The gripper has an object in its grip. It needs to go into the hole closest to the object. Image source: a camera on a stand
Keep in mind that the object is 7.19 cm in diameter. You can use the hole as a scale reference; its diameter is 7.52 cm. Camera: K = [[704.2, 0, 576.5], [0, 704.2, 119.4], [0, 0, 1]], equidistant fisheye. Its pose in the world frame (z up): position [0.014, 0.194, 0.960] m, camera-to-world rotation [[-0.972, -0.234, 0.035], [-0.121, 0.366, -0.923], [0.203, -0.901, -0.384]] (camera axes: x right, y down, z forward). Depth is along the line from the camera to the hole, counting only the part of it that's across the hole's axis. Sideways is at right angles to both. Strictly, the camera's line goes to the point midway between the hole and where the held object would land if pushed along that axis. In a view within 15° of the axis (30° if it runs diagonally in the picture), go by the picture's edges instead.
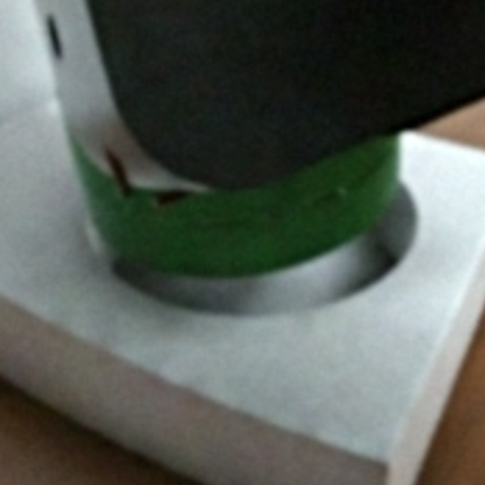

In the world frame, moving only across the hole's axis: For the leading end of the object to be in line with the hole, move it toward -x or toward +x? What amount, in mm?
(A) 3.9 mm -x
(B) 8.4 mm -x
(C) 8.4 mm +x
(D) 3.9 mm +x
A
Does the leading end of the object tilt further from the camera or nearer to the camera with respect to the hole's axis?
further
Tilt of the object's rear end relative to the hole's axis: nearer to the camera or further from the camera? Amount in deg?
5° nearer
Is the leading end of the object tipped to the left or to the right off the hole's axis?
right
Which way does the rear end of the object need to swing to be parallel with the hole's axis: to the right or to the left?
right
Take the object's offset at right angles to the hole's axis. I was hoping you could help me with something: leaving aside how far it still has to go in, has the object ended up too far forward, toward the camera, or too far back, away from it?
back
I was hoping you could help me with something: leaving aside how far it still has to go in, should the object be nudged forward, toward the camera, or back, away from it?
forward
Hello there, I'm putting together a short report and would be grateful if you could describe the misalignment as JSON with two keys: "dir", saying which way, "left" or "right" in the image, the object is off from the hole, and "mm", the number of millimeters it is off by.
{"dir": "left", "mm": 2.7}
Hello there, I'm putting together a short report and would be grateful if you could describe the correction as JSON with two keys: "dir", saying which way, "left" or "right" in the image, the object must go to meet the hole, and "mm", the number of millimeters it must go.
{"dir": "right", "mm": 2.7}
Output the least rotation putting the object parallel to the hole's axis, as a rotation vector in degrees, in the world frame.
[7, -2, 0]
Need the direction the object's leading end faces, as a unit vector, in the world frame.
[-0.03, -0.13, -0.99]
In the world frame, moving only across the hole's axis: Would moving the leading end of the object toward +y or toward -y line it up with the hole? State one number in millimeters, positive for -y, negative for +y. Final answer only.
-1.2
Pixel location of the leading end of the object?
(240, 163)
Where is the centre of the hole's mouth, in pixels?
(252, 203)
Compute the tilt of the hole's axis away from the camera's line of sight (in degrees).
58
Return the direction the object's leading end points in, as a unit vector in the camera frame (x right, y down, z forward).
[-0.16, 0.85, 0.50]
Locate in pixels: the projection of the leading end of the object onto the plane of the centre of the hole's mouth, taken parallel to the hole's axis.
(240, 196)
